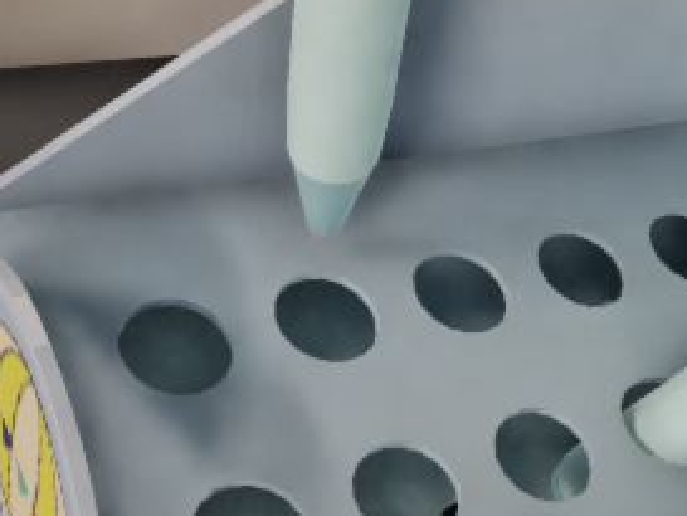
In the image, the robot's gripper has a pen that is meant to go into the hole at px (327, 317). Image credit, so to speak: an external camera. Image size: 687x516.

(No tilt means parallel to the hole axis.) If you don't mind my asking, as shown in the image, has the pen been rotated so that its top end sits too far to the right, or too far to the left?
Its top end sits 8.7° too far to the left.

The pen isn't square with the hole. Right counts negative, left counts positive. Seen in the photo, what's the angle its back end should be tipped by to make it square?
-8.7°

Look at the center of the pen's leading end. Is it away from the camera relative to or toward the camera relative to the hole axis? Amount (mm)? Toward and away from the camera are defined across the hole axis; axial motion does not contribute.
7.5 mm away

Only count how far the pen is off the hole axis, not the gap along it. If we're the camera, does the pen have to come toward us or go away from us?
toward us

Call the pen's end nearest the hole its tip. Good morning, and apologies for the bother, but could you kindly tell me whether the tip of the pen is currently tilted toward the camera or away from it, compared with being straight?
Away

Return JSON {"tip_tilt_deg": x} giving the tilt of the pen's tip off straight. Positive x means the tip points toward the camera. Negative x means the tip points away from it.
{"tip_tilt_deg": -2.0}
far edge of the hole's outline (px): [342, 278]
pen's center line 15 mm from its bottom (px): [334, 140]
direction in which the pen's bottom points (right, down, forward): [-0.18, 0.56, 0.81]
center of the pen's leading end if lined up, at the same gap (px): [335, 298]
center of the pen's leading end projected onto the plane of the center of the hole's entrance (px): [315, 255]
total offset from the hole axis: 8.3 mm
